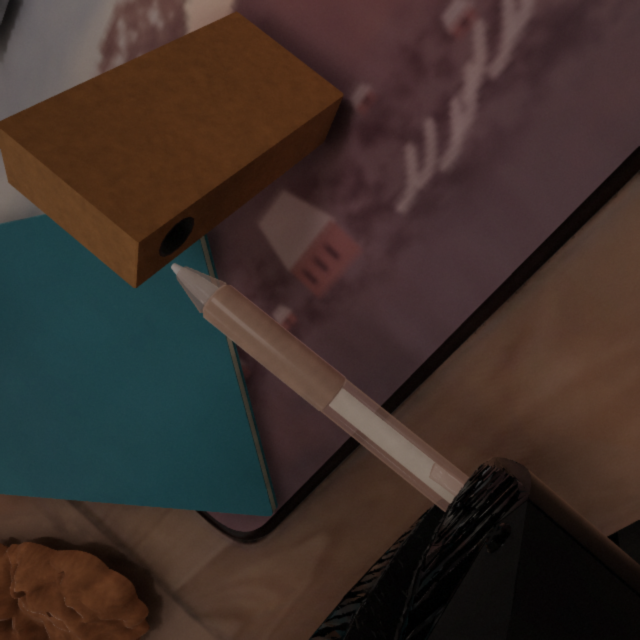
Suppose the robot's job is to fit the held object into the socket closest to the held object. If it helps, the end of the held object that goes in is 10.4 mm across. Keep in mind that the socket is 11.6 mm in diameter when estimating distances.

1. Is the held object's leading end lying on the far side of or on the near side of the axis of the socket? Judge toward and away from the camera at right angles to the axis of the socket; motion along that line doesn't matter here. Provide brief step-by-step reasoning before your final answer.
Leading end at [172, 265], socket at [177, 237]
Gap along the axis ≈ 6.7 mm
Pushed straight in, it lands at [152, 248]
Its miss has a component of 11.0 px to the near side
Scale that way ≈ 1.5 px/mm
Offset = 11.0 / 1.5 = 7.3 mm
Answer: near side

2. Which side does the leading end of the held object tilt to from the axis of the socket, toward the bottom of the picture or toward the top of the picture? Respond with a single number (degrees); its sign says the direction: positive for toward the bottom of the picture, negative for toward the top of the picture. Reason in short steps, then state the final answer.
Leading end at [172, 265]
50 mm back along its center line: [330, 392]
If it were straight, that would be at [329, 395]
The difference has a component of 3.1 px toward the top of the picture
At about 4.17 px/mm, that's 3.1 / 4.17 = 0.7 mm
Its back end leans asin(0.7 / 50) = 1° that way, so its leading end points toward the bottom of the picture
Answer: 1

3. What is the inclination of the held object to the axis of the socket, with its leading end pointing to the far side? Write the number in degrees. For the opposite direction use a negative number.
-1
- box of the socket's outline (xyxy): [161, 219, 192, 254]
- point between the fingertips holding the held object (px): [480, 494]
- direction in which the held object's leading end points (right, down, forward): [-0.78, -0.62, 0.07]
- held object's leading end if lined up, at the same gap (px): [196, 252]
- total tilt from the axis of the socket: 1 degree
